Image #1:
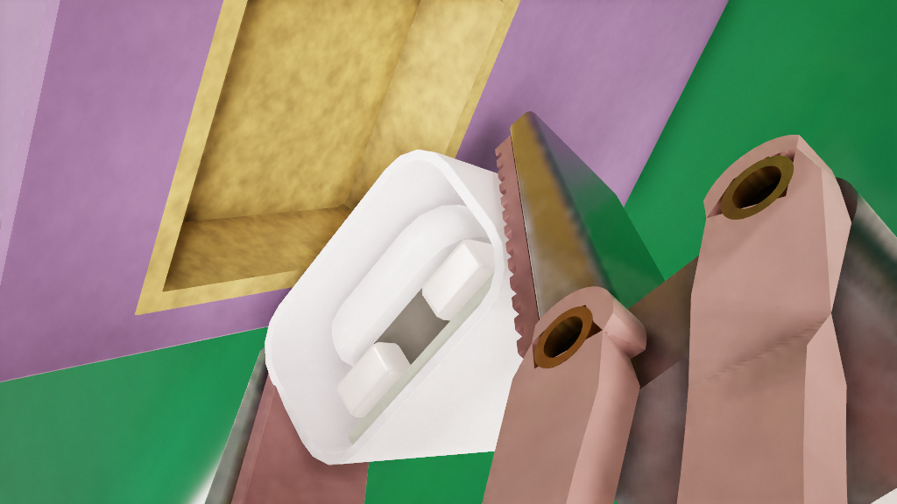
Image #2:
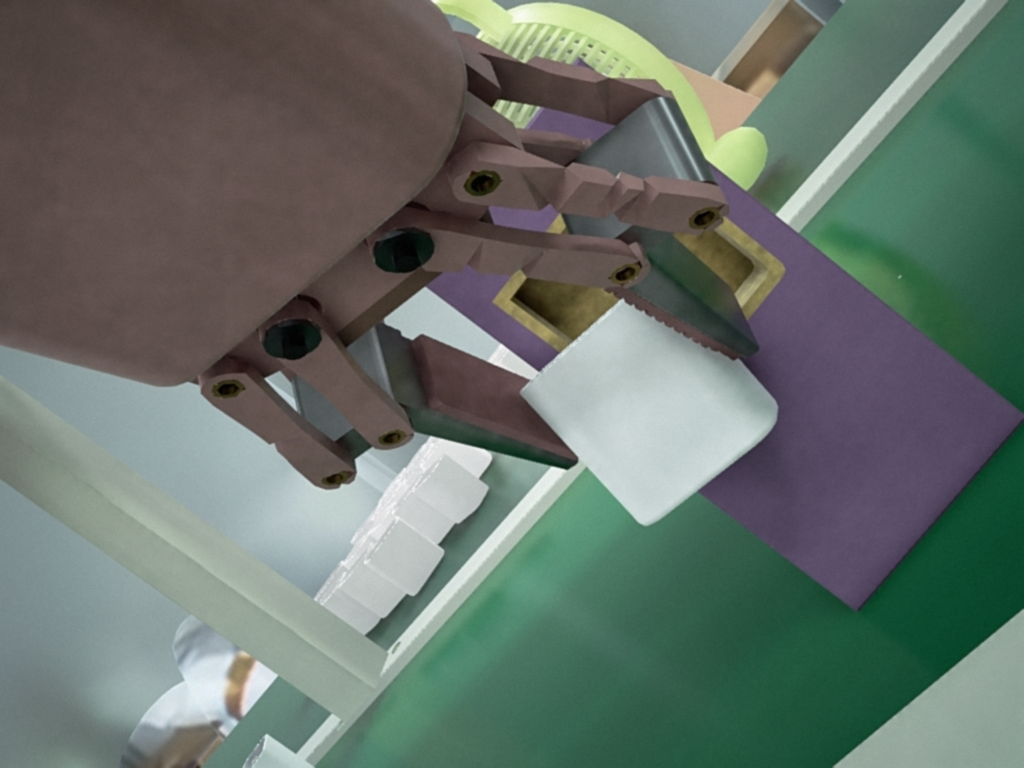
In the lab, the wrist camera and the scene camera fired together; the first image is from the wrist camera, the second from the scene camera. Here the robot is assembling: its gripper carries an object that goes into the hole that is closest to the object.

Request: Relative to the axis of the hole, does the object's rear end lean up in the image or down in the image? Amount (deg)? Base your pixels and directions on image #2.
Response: 4° down
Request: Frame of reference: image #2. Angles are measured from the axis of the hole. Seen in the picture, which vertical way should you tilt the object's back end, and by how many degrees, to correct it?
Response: Up, 4°
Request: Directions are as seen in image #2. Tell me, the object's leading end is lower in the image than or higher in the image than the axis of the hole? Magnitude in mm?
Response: 24.7 mm lower
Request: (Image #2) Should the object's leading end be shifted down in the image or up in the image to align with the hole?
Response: Up
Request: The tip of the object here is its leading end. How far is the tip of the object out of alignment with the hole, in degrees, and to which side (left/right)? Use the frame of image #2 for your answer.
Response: 15 degrees, right
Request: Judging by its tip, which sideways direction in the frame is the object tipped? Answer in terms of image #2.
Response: Right
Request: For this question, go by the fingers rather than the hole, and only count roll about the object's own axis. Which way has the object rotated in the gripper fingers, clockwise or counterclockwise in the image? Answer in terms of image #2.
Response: Counterclockwise
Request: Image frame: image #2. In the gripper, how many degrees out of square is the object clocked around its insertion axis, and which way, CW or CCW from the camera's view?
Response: 6° CCW
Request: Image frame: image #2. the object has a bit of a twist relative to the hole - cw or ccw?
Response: cw
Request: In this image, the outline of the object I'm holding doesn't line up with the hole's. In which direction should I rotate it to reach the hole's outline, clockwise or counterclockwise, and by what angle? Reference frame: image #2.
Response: Counterclockwise, 9°.
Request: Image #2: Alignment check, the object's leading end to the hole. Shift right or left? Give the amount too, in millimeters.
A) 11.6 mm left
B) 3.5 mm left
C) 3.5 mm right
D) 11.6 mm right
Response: B
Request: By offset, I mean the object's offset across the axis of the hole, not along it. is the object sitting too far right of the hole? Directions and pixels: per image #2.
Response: yes
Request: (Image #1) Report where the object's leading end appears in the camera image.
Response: (430, 258)
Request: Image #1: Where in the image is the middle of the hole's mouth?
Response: (348, 133)
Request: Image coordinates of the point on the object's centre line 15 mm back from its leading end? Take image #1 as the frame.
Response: (477, 326)
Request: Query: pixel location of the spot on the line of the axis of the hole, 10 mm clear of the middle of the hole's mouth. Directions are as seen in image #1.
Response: (394, 166)
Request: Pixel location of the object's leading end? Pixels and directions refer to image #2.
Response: (657, 384)
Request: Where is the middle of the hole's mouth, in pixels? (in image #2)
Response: (641, 284)
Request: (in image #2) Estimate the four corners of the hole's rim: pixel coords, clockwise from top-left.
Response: (623, 150), (772, 269), (657, 412), (509, 299)
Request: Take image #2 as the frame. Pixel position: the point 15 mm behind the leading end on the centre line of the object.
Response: (649, 399)
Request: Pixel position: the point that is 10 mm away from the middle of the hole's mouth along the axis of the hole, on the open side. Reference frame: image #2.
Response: (646, 288)
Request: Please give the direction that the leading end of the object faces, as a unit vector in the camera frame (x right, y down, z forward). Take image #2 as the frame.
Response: [0.26, -0.24, 0.94]
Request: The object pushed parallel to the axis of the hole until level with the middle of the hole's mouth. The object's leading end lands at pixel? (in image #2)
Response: (652, 377)
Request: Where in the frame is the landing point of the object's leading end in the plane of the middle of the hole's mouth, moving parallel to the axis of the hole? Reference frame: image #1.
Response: (389, 226)
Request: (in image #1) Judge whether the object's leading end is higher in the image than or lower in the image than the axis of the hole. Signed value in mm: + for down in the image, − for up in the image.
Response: 8.0
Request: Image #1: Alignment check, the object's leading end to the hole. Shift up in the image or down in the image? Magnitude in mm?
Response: 8.0 mm up
